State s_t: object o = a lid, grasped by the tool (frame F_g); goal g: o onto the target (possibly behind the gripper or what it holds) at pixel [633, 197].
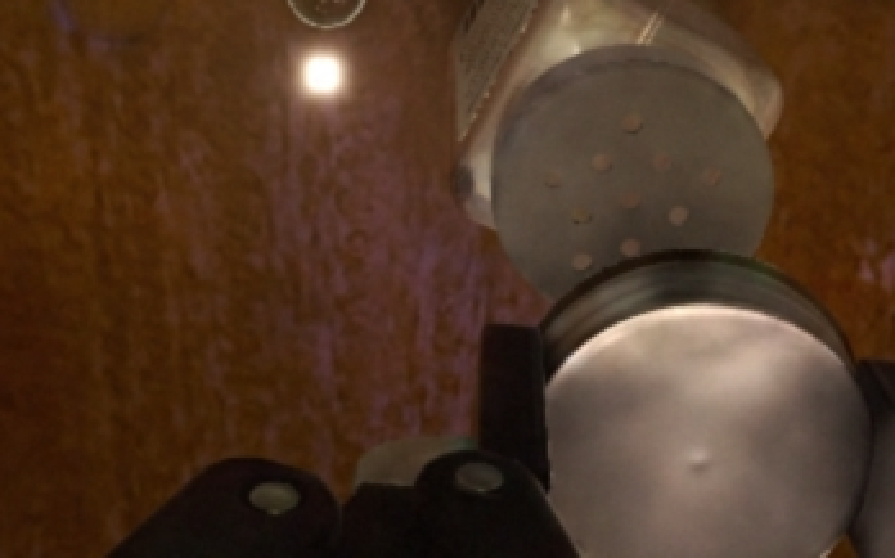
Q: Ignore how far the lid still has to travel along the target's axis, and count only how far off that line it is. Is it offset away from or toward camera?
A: Away
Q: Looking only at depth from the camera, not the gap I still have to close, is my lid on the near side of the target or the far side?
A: It's on the far side.
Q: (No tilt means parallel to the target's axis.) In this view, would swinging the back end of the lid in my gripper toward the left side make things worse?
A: Yes
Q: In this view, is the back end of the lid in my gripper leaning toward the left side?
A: Yes
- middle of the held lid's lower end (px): (684, 401)
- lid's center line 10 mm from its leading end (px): (695, 448)
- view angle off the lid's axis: 34°
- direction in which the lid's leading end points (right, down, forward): [0.03, -0.30, 0.95]
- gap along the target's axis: 24.7 mm
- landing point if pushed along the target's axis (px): (655, 310)
